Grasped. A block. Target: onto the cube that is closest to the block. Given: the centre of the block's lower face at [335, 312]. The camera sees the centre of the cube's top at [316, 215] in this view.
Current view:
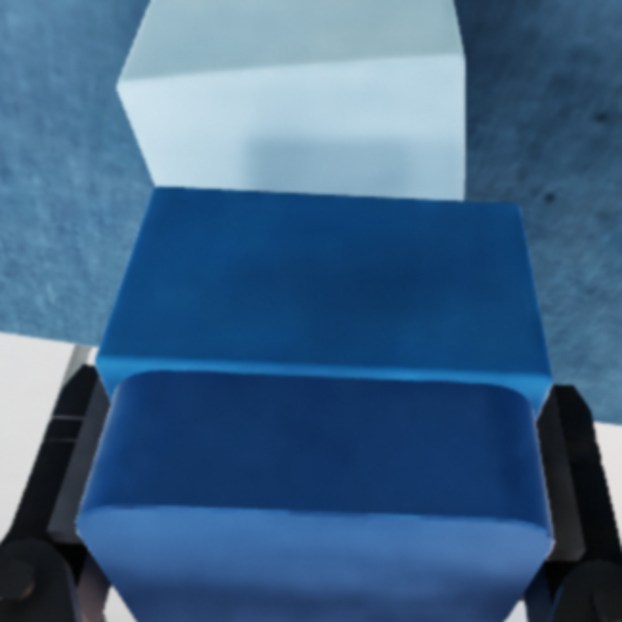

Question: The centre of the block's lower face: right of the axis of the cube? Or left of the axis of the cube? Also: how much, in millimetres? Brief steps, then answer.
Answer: Leading end at [335, 312], cube at [316, 215]
Gap along the axis ≈ 26.1 mm
Pushed straight on, it lands at [337, 225]
Its miss has a component of 21.6 px right
Scale that way ≈ 4.47 px/mm
Offset = 21.6 / 4.47 = 4.8 mm
=> right, 4.8 mm

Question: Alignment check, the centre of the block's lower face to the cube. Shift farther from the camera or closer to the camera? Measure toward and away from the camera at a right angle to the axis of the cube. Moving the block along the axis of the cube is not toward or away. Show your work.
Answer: Leading end at [335, 312], cube at [316, 215]
Gap along the axis ≈ 26.1 mm
Pushed straight on, it lands at [337, 225]
Its miss has a component of 9.5 px farther from the camera
Scale that way ≈ 3.36 px/mm
Offset = 9.5 / 3.36 = 2.8 mm
=> closer

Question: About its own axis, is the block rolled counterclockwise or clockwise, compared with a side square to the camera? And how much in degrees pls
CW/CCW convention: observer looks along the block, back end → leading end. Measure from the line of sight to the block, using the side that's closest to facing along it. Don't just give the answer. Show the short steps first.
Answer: Across its leading end, its midline runs from [179, 305] to [489, 319]
Square to the camera, that would run from [178, 303] to [488, 321]
So it's rolled about 1° counterclockwise
=> counterclockwise, 1°

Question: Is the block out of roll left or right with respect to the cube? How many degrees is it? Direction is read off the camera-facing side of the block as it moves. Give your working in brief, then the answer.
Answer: Across its leading end, its midline runs from [179, 305] to [489, 319]
Matched to the cube, that would run from [183, 319] to [491, 305]
So it's rolled about 8° right
=> right, 8°

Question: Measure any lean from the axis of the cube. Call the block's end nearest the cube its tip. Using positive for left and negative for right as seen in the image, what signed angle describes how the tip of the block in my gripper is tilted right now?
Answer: -2°

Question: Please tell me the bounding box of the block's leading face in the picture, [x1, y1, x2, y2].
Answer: [150, 184, 522, 402]

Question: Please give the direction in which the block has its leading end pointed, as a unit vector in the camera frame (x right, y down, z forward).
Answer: [0.02, -0.75, 0.66]

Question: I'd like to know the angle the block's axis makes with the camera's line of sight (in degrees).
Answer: 50°

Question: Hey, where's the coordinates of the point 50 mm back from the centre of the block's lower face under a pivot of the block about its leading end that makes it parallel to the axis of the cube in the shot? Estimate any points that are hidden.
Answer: [329, 559]
